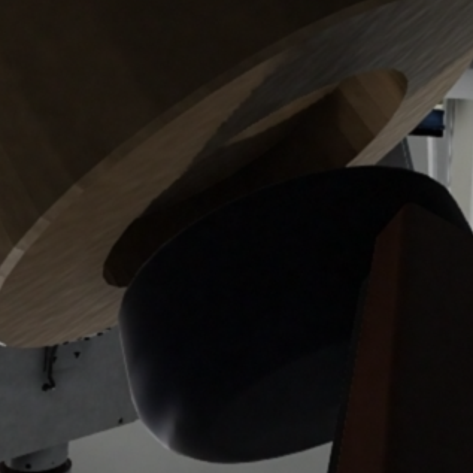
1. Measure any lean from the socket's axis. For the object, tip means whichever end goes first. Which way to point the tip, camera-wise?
Toward the camera.
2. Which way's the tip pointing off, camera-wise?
Away from the camera.
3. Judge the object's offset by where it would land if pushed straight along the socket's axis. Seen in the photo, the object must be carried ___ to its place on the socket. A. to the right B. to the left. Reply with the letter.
A
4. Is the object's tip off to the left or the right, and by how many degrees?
The right, 12°
